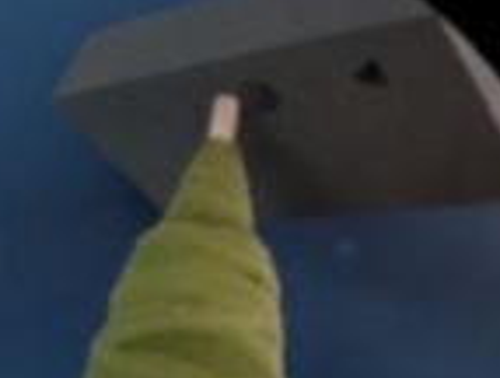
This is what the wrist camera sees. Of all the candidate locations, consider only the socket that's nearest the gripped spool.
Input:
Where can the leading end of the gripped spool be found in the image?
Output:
(227, 100)
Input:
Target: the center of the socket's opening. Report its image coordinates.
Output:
(257, 96)
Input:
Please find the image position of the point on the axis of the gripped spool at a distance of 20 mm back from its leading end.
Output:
(212, 195)
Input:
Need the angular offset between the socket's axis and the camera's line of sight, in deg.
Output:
53
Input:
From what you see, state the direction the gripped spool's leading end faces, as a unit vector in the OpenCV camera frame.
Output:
[0.09, -0.85, 0.51]
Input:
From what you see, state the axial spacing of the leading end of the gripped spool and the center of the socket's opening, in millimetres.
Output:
1
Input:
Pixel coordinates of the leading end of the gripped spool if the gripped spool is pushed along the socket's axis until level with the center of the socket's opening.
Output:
(229, 96)
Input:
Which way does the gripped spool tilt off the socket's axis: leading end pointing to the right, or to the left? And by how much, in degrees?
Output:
13 degrees left
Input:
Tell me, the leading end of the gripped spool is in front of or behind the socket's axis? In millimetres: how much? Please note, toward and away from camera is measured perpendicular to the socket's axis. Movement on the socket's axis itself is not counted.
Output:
4 mm behind
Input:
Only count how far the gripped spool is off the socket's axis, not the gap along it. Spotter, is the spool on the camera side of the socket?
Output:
No
